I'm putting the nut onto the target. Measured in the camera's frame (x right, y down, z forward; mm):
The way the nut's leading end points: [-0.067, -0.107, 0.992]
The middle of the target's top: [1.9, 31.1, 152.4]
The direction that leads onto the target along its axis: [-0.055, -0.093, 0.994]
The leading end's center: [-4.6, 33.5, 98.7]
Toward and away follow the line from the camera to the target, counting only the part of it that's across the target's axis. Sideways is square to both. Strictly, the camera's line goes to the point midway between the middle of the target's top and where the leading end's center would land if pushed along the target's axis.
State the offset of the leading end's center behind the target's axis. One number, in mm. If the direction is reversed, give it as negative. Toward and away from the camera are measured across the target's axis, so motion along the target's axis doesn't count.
-3.8
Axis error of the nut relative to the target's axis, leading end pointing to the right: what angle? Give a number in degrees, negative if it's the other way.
-0.6
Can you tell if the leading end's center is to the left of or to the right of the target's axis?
Left
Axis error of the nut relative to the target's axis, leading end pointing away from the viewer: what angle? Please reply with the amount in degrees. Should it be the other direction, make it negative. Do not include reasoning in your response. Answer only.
-0.9
